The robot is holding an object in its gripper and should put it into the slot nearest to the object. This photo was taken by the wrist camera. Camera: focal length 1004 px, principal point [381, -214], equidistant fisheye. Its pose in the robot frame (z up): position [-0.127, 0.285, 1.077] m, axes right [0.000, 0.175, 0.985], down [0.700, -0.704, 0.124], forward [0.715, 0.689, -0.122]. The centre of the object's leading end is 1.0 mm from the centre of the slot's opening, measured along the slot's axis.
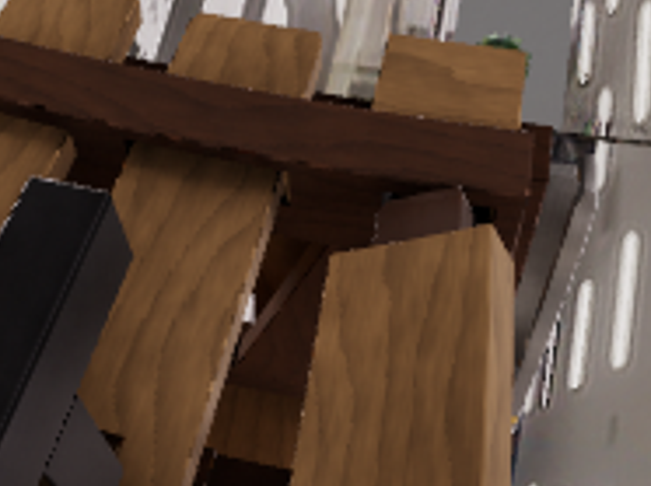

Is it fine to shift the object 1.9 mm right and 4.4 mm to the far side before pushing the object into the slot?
No. Tilt the object's rear end 4 degrees left and 5 degrees to the far side, pivoting on its leading end. Twist it 26 degrees clockwise, as seen from its rear end. Then make that move, and push it straight in.
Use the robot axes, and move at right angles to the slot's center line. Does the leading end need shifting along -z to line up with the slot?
No
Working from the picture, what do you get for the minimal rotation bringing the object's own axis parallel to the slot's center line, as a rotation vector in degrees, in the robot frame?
[4, -1, 5]
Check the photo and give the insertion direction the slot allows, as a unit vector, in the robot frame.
[0.26, 0.97, 0.00]
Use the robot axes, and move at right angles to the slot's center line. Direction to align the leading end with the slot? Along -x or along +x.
+x
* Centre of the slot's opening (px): [438, 214]
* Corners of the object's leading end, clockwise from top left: [381, 198], [460, 181], [471, 201], [393, 218]
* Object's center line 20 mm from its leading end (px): [415, 319]
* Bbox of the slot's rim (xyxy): [385, 194, 492, 232]
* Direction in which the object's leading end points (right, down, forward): [0.10, -0.43, 0.90]
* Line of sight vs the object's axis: 49 degrees
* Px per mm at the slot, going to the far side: 4.0
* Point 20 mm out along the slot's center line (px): [416, 336]
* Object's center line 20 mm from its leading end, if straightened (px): [403, 325]
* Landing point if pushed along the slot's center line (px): [427, 194]
